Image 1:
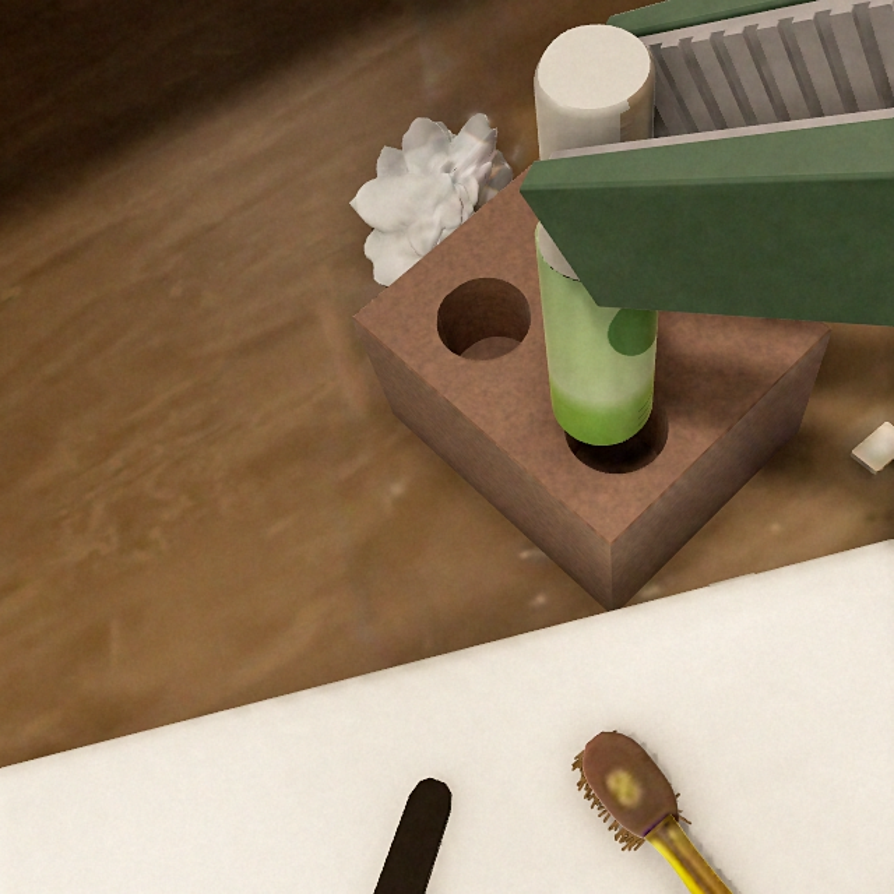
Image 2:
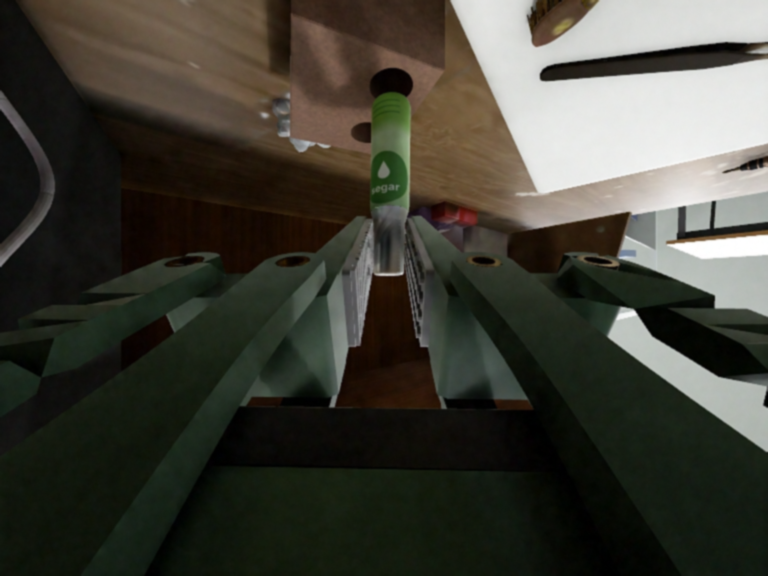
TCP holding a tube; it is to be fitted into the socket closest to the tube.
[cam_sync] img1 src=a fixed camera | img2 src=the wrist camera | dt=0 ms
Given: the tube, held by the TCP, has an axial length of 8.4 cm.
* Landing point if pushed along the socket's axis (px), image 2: [390, 91]
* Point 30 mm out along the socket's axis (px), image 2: [390, 148]
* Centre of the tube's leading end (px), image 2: [390, 105]
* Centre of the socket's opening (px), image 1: [615, 425]
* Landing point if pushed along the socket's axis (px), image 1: [602, 420]
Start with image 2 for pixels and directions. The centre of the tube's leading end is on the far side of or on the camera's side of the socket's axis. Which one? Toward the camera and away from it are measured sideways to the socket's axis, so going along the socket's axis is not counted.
Far side
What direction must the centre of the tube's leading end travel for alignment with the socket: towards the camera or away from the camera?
Towards
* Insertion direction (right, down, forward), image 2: [0.00, -1.00, 0.00]
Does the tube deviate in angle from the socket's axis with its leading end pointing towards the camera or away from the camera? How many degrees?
Away, 1°
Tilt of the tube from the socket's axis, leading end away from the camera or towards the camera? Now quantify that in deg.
Away, 1°
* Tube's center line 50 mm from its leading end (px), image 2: [391, 206]
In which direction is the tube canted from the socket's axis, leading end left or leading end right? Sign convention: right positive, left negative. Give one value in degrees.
0
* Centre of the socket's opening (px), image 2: [391, 86]
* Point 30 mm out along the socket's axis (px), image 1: [614, 345]
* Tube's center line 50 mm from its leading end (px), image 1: [599, 247]
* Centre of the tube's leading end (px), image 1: [601, 404]
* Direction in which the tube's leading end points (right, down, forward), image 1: [0.15, 0.43, 0.89]
